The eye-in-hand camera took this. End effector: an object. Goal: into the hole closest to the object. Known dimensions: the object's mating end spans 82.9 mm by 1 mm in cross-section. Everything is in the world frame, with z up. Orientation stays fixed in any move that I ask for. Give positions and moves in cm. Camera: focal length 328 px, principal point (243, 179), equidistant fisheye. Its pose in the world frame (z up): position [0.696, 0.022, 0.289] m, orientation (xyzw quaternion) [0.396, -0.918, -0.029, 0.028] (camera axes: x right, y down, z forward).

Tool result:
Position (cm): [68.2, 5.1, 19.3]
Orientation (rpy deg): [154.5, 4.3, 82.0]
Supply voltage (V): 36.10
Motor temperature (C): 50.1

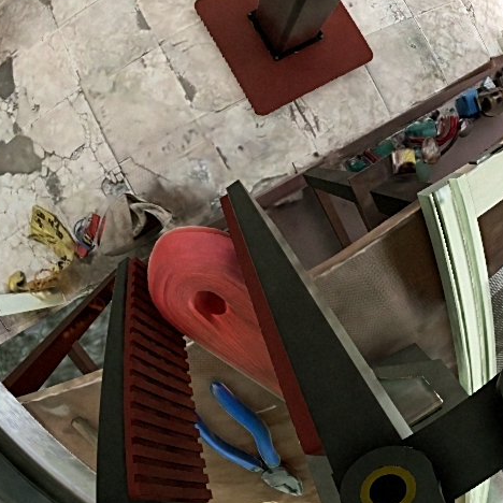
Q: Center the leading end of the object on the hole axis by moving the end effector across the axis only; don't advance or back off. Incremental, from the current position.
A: [0.1, 0.0, -0.1]
